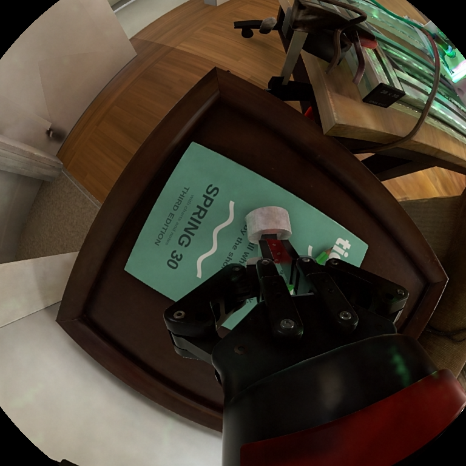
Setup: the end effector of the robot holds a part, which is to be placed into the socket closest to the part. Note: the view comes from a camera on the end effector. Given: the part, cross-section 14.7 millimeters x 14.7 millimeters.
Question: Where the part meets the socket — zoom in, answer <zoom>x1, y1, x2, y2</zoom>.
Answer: <zoom>240, 190, 340, 290</zoom>
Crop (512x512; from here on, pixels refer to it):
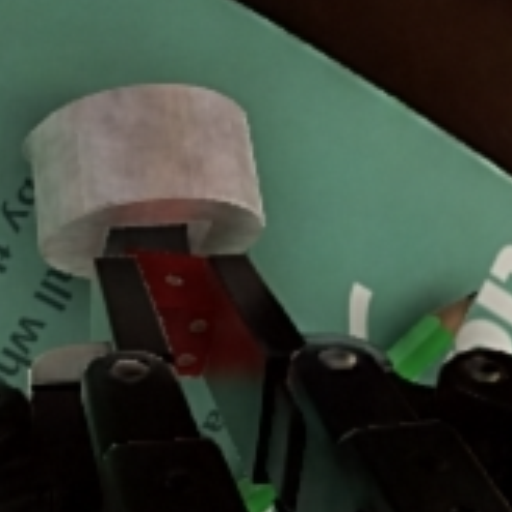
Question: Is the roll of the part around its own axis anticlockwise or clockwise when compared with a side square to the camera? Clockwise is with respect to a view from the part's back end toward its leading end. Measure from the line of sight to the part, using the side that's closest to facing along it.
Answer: Clockwise
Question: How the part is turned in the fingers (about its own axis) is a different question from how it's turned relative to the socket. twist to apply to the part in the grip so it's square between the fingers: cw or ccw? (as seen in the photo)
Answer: ccw
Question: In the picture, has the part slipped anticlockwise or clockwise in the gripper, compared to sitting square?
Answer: clockwise
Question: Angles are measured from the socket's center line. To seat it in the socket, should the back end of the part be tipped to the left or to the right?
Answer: left
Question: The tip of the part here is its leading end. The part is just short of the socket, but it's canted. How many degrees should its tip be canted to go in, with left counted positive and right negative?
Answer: -5°
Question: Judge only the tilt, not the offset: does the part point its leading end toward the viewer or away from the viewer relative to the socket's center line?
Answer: Away
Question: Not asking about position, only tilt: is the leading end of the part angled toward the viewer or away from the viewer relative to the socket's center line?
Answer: Away
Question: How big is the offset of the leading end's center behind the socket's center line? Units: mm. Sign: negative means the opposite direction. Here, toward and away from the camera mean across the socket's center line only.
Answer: 9.0
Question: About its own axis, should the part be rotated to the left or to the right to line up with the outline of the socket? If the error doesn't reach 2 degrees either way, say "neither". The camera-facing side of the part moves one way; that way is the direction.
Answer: Left
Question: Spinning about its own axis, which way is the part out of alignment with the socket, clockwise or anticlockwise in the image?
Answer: It's out clockwise.
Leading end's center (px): [156, 285]
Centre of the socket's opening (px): [152, 243]
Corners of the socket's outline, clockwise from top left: [109, 227], [208, 222], [191, 257], [100, 262]
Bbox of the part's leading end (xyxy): [105, 246, 209, 320]
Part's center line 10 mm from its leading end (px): [165, 323]
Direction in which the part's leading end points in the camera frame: [-0.01, -0.59, 0.81]
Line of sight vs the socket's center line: 69 degrees
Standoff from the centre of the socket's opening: 4.3 mm
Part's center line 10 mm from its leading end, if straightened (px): [162, 341]
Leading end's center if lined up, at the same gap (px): [155, 267]
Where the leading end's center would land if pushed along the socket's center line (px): [153, 261]
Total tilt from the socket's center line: 31 degrees
